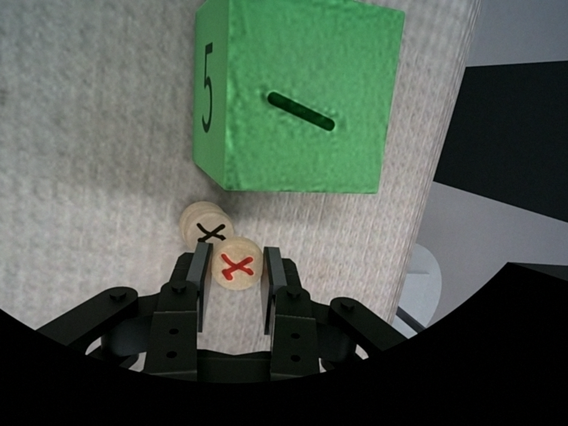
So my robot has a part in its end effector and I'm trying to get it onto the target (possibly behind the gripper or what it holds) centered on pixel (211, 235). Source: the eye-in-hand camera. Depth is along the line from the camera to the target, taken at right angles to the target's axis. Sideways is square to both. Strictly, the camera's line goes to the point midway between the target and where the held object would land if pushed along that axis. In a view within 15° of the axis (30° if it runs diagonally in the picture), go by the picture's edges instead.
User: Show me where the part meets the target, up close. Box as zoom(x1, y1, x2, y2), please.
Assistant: zoom(160, 130, 320, 290)
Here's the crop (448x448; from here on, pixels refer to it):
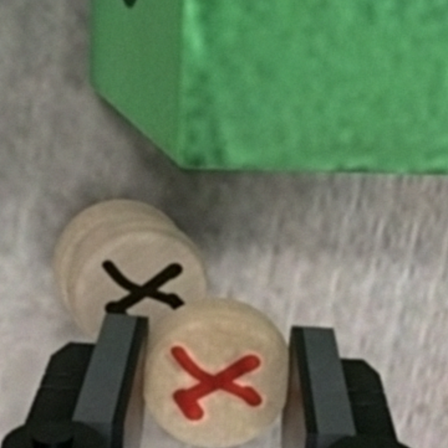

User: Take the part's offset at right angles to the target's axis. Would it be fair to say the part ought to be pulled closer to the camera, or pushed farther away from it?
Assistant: pulled

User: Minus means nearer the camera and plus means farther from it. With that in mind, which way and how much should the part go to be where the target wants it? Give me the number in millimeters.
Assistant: -11.1 mm

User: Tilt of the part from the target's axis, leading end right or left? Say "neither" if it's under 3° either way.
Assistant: right

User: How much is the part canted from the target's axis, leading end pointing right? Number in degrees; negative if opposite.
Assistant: 15

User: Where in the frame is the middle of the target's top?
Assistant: [143, 295]

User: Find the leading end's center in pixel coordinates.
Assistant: [217, 359]

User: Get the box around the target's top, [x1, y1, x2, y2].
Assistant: [75, 231, 208, 358]

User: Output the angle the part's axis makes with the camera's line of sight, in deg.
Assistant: 26°

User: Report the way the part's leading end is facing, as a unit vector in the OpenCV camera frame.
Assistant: [-0.09, -0.33, 0.94]

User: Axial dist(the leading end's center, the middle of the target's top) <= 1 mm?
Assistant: no

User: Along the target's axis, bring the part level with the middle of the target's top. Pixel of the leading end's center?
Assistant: [198, 329]
